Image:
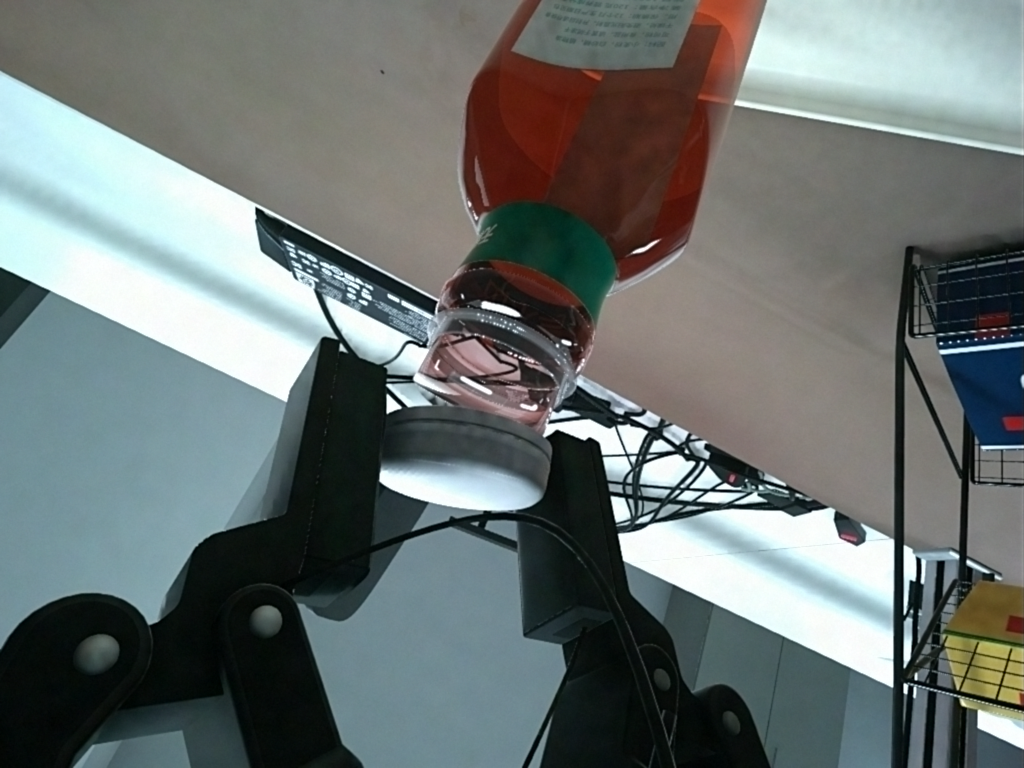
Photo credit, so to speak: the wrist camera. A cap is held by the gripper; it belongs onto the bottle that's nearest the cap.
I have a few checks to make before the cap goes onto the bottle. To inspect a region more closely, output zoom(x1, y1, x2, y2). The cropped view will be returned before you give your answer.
zoom(330, 210, 670, 550)
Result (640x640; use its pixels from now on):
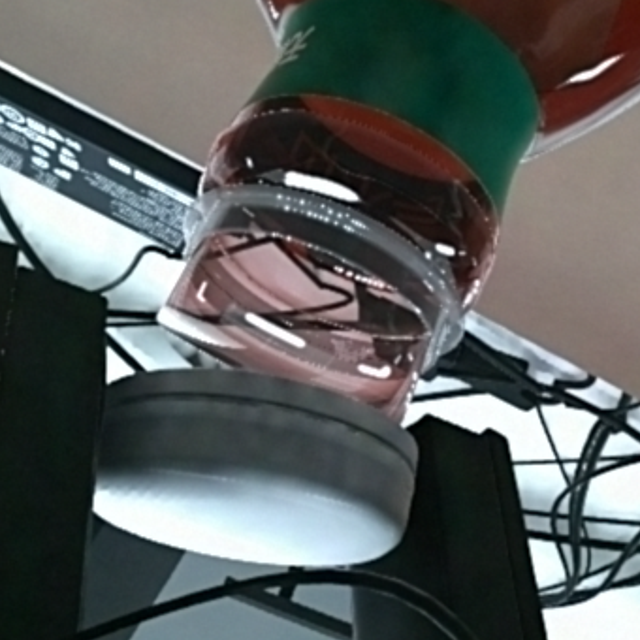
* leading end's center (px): (255, 432)
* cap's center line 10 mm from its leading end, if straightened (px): (222, 506)
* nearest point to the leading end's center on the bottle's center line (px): (246, 444)
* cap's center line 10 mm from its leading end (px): (242, 511)
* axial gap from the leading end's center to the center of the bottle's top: 11.0 mm
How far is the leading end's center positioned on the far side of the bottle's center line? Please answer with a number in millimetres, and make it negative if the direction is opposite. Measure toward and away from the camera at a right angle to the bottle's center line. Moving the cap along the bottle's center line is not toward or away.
-6.5
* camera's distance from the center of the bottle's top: 14.8 cm
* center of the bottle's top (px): (279, 371)
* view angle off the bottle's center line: 70°
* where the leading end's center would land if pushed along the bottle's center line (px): (289, 356)
